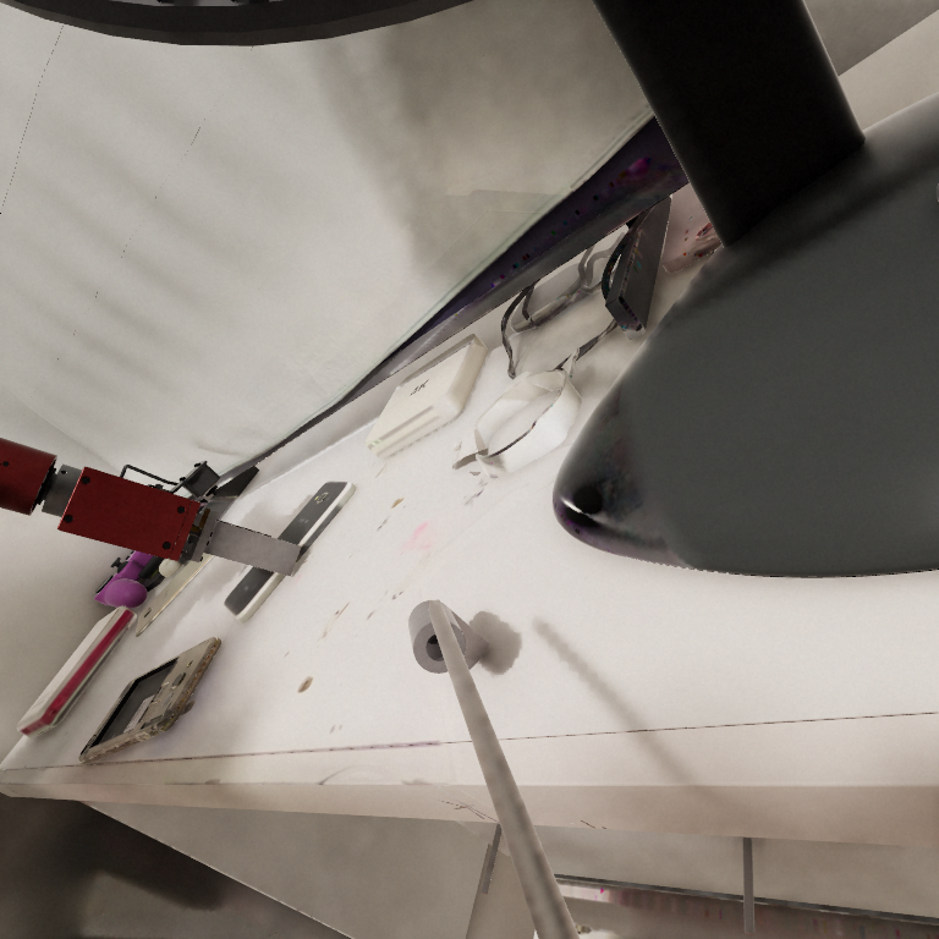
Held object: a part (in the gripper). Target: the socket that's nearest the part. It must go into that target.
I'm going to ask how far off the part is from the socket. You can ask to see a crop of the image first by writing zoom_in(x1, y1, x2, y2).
zoom_in(320, 500, 540, 720)
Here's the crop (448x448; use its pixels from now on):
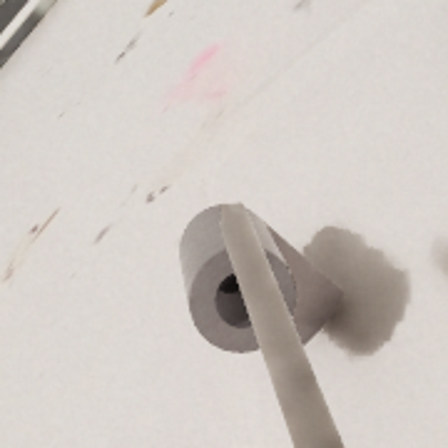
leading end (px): [228, 205]
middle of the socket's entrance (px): [243, 299]
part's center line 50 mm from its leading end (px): [282, 350]
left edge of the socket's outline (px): [214, 300]
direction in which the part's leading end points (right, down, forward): [-0.19, -0.13, 0.97]
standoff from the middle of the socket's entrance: 13 mm
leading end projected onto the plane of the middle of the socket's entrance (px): [221, 190]

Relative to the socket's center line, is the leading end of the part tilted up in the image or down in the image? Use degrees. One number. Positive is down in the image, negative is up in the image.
-9

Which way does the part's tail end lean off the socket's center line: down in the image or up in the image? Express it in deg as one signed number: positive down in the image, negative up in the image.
9

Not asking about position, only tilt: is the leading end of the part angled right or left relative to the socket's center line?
left

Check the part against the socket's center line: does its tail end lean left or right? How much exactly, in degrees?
right, 2 deg

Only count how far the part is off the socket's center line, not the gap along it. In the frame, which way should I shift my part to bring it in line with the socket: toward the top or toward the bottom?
bottom

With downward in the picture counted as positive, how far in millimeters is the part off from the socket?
-19 mm

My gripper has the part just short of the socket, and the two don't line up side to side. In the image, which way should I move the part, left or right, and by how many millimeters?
Right, 4 mm

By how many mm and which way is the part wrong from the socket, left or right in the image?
4 mm left
